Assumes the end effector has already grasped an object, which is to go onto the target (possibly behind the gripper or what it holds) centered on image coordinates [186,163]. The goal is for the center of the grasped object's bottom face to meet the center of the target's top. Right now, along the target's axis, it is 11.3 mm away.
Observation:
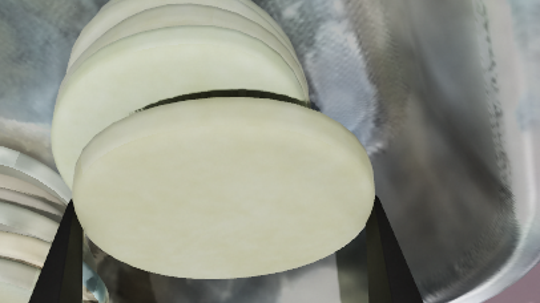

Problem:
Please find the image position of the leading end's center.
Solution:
[224, 192]
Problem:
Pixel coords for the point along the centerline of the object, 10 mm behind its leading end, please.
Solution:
[225, 224]
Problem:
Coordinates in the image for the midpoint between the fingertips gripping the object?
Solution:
[225, 183]
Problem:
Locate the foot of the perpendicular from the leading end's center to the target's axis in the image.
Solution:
[184, 191]
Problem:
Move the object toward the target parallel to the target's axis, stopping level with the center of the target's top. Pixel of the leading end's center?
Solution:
[224, 164]
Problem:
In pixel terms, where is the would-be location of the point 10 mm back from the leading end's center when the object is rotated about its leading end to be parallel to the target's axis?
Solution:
[225, 220]
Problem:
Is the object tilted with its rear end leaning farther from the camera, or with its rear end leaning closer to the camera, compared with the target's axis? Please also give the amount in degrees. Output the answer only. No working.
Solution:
farther, 10 degrees
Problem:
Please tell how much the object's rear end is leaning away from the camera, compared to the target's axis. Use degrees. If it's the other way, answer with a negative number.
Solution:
10
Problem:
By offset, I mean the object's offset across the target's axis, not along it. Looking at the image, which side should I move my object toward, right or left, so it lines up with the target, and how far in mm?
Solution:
Left, 10.9 mm
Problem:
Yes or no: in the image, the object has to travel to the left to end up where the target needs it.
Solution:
Yes
